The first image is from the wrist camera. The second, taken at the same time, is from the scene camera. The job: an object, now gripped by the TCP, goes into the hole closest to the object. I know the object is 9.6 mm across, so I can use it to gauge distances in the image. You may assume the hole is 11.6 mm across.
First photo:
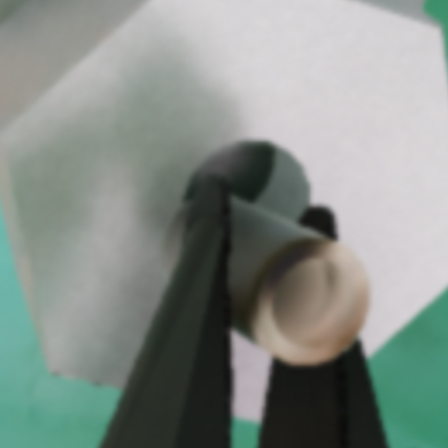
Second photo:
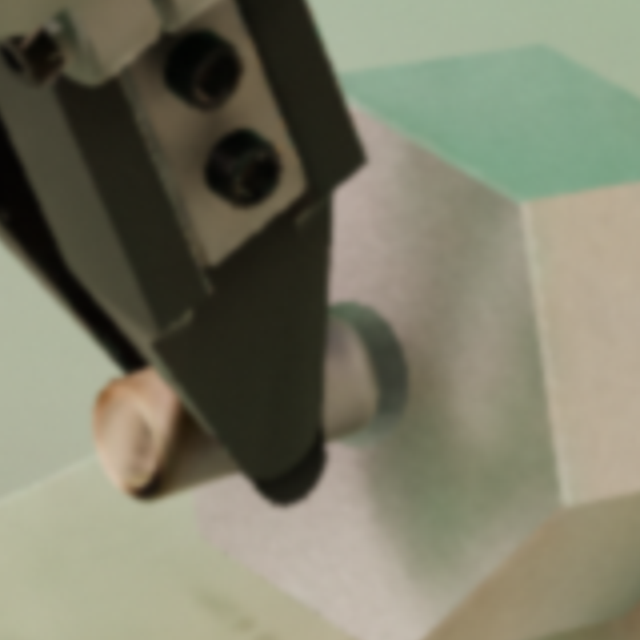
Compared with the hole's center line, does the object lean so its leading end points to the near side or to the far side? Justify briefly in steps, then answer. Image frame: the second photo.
If it were straight, the object would be seen about 44° from end-on
It's seen about 55° from end-on
Its rear end leans 55 - 44 = 11° to the far side, so its leading end points to the near side
=> near side
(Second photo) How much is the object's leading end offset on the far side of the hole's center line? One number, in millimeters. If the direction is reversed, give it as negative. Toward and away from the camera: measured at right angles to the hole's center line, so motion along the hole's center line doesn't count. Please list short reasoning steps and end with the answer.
The second photo: leading end at (341, 373), hole at (354, 375)
The first photo: leading end at (211, 248), hole at (247, 203)
Let g be the gap along the axis, d the offset away from the second photo's camera, and s the offset downward in the second photo
s ≈ -0.3 mm
In the second photo it looks 0.9 mm out along the axis: 0.69 g + 0.72 d = 0.9
In the first photo it looks -4.7 mm across the axis (right is positive): 0.93 d + 0.37 s = -4.7
Solving: g = 6.5 mm, d = -4.9 mm
=> -4.9
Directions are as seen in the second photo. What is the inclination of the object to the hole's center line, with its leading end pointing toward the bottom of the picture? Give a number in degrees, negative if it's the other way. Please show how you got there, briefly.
Leading end at (341, 373)
20 mm back along its center line: (133, 440)
If it were straight, that would be at (157, 408)
The difference has a component of 27.1 px toward the bottom of the picture
At about 13.47 px/mm, that's 27.1 / 13.47 = 2.0 mm
Its rear end leans asin(2.0 / 20) = 6° that way, so its leading end points toward the top of the picture
=> -6
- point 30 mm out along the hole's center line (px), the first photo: (350, 337)
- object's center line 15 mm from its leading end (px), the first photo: (284, 287)
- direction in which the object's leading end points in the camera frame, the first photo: [-0.29, -0.09, 0.95]
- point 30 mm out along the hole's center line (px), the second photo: (79, 427)
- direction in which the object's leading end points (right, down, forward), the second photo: [0.81, -0.28, 0.52]
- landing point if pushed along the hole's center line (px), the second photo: (398, 362)
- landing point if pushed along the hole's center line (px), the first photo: (195, 223)
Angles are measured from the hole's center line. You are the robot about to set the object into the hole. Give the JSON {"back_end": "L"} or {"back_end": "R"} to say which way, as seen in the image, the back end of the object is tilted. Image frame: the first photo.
{"back_end": "R"}
